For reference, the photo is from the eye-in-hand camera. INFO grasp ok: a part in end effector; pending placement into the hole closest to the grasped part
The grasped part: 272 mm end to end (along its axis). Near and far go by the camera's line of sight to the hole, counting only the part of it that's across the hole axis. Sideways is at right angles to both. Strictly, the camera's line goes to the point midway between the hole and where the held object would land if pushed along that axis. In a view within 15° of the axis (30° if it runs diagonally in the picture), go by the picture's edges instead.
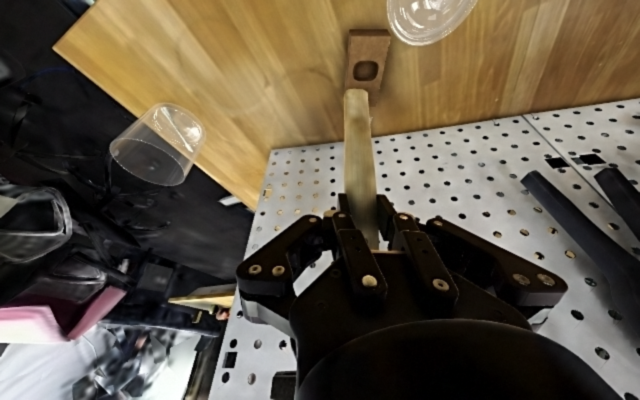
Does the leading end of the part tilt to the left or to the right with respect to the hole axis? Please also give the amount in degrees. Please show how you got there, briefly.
Leading end at (355, 96)
50 mm back along its center line: (356, 126)
If it were straight, that would be at (359, 119)
The difference has a component of 4.4 px to the left
At about 0.99 px/mm, that's 4.4 / 0.99 = 4.4 mm
Its rear end leans asin(4.4 / 50) = 5° that way, so its leading end points to the right
=> 5 degrees right
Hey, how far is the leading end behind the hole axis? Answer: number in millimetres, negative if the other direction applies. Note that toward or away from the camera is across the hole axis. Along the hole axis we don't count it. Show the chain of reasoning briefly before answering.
Leading end at (355, 96), hole at (365, 71)
Gap along the axis ≈ 32.2 mm
Pushed straight in, it lands at (353, 83)
Its miss has a component of 7.4 px away from the viewer
Scale that way ≈ 0.84 px/mm
Offset = 7.4 / 0.84 = 8.8 mm
=> +8.8
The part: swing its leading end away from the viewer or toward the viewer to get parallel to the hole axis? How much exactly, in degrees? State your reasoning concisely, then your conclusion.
Leading end at (355, 96)
50 mm back along its center line: (356, 126)
If it were straight, that would be at (359, 119)
The difference has a component of 6.5 px away from the viewer
At about 0.85 px/mm, that's 6.5 / 0.85 = 7.6 mm
Its rear end leans asin(7.6 / 50) = 9° that way, so its leading end points toward the viewer
=> 9 degrees away
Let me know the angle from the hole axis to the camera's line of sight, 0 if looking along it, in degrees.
22
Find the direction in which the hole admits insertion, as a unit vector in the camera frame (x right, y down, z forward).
[0.03, -0.79, 0.61]
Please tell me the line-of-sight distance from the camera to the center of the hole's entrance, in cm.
29.6 cm
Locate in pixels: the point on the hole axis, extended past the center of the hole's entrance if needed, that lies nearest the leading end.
(368, 83)
